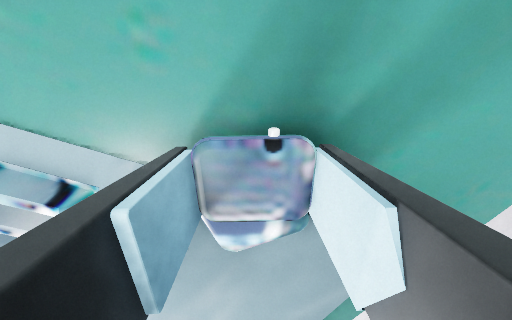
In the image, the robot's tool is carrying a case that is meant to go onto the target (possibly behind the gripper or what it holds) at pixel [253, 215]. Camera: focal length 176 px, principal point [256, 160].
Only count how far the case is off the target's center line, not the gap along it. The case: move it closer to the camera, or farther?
Farther

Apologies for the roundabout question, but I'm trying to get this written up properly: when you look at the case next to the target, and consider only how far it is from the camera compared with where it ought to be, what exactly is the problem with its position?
It's too close to the camera

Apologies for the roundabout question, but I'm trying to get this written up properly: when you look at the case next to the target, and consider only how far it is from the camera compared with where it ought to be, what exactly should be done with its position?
Move it farther from the camera

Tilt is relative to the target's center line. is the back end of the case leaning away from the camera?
no
